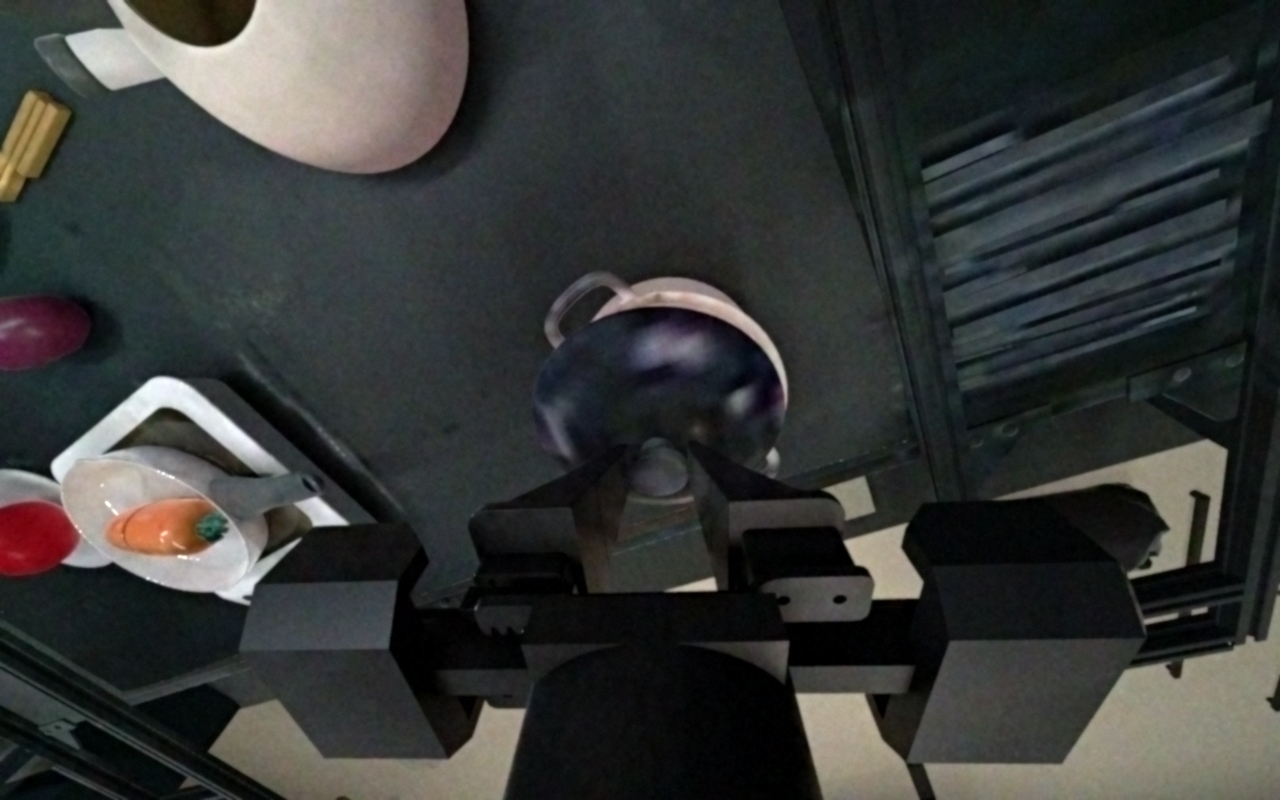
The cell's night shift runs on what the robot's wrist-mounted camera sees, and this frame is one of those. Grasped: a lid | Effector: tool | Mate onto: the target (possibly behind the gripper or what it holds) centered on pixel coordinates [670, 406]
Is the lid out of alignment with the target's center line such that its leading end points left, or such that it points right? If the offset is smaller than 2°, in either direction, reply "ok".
ok

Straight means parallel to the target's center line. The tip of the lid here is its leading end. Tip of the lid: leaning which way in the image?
Left

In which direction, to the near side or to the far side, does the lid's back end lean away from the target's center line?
far side

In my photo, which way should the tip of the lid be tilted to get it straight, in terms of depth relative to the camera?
Away from the camera

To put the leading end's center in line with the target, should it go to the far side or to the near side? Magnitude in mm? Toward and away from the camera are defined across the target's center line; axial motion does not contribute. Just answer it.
0.8 mm to the near side

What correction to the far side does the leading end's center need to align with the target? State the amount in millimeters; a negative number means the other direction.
-0.8

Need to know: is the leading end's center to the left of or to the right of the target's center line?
left

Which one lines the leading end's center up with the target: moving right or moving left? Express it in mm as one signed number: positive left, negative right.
-5.8
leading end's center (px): [657, 420]
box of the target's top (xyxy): [556, 291, 787, 496]
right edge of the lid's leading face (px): [782, 419]
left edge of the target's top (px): [556, 405]
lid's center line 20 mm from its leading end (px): [658, 450]
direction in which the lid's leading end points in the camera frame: [0.02, -0.61, 0.80]
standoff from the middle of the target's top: 11.8 mm
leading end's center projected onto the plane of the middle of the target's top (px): [658, 407]
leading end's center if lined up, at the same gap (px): [670, 418]
